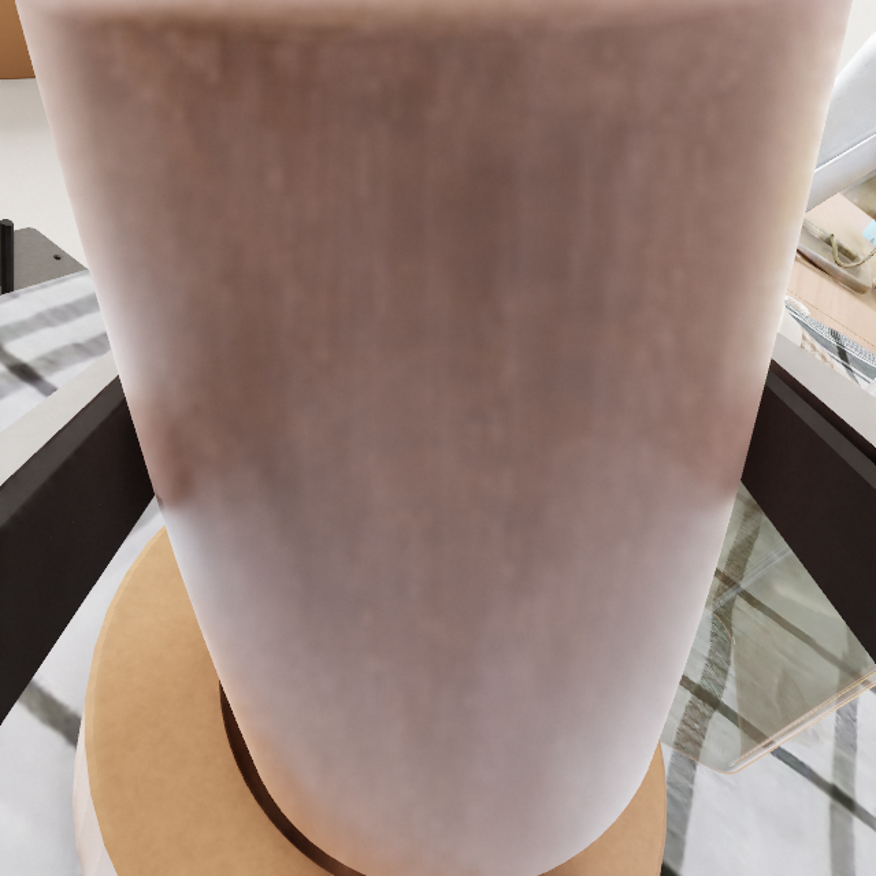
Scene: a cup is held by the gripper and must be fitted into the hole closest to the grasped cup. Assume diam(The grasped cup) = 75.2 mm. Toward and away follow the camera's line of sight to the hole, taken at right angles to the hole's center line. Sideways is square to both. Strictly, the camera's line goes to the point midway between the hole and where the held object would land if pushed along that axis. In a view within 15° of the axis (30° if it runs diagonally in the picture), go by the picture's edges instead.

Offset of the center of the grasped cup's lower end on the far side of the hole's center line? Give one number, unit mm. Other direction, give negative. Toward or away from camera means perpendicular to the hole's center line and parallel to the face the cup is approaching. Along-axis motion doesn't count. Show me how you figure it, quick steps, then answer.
Bottom at (450, 652), hole at (416, 674)
Gap along the axis ≈ 19.1 mm
Pushed straight in, it lands at (411, 696)
Its miss has a component of 19.5 px toward the camera
Scale that way ≈ 4.25 px/mm
Offset = 19.5 / 4.25 = 4.6 mm
Answer: -4.6
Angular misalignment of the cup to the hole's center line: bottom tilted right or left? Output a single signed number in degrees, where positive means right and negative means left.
20
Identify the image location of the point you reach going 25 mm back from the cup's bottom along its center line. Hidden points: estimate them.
(448, 572)
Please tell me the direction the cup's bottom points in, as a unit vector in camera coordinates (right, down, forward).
[0.02, 0.73, 0.68]
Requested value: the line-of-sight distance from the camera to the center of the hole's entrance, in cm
14.7 cm
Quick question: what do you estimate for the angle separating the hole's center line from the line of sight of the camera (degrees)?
34°
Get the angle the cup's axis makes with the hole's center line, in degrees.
25°
